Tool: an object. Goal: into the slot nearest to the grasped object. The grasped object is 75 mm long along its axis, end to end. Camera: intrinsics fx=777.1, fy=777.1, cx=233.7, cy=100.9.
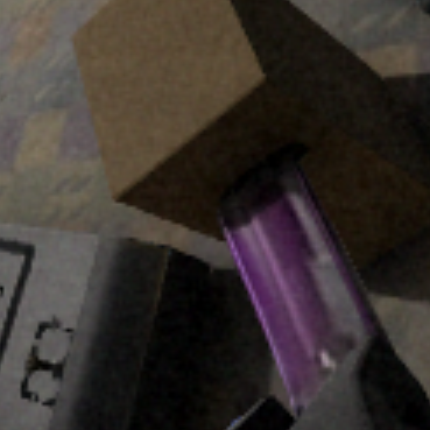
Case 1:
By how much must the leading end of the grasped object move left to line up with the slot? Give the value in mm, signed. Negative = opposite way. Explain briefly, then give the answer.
Leading end at [255, 187], slot at [261, 175]
Gap along the axis ≈ 3.6 mm
Pushed straight in, it lands at [250, 174]
Its miss has a component of 10.7 px left
Scale that way ≈ 4.43 px/mm
Offset = 10.7 / 4.43 = 2.4 mm
Answer: -2.4

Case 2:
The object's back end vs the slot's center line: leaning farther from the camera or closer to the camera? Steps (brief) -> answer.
Leading end at [255, 187]
30 mm back along its center line: [307, 310]
If it were straight, that would be at [302, 307]
The difference has a component of 5.6 px farther from the camera
At about 2.06 px/mm, that's 5.6 / 2.06 = 2.7 mm
Its back end leans asin(2.7 / 30) = 5° that way, so its leading end points closer to the camera
Answer: farther

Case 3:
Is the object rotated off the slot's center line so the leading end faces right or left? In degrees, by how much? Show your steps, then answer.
Leading end at [255, 187]
30 mm back along its center line: [307, 310]
If it were straight, that would be at [302, 307]
The difference has a component of 3.5 px right
At about 5.03 px/mm, that's 3.5 / 5.03 = 0.7 mm
Its back end leans asin(0.7 / 30) = 1° that way, so its leading end points left
Answer: 1° left
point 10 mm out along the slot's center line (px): [276, 210]
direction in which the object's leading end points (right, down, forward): [-0.34, -0.76, 0.56]
